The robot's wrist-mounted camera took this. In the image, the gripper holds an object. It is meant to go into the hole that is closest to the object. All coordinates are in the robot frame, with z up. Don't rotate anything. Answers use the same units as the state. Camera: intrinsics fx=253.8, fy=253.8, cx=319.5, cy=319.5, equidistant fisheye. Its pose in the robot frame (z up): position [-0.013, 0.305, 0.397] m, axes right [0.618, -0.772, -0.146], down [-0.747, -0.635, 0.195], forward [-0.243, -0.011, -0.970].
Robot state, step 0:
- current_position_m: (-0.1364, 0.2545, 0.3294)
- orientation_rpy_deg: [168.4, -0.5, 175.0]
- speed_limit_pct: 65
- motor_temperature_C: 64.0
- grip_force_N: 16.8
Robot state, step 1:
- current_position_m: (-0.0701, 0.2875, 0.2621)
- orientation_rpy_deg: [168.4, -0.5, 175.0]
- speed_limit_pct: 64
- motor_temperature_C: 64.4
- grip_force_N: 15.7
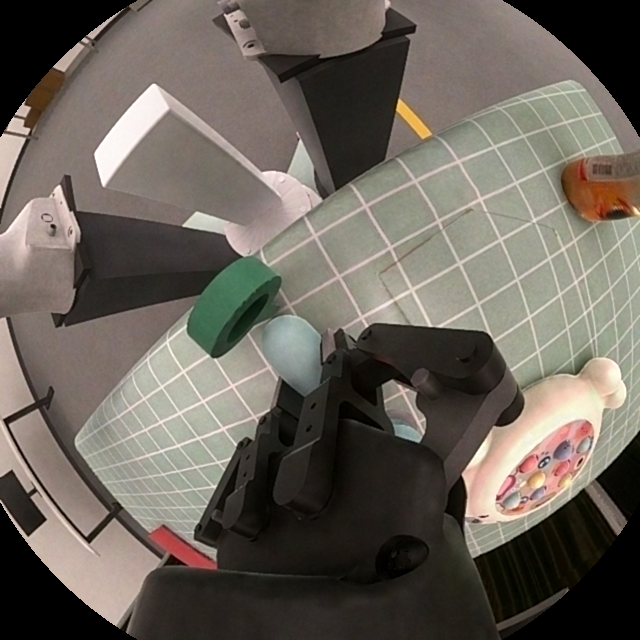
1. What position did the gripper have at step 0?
(-0.1364, 0.2545, 0.3294)

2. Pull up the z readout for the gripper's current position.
0.2621 m
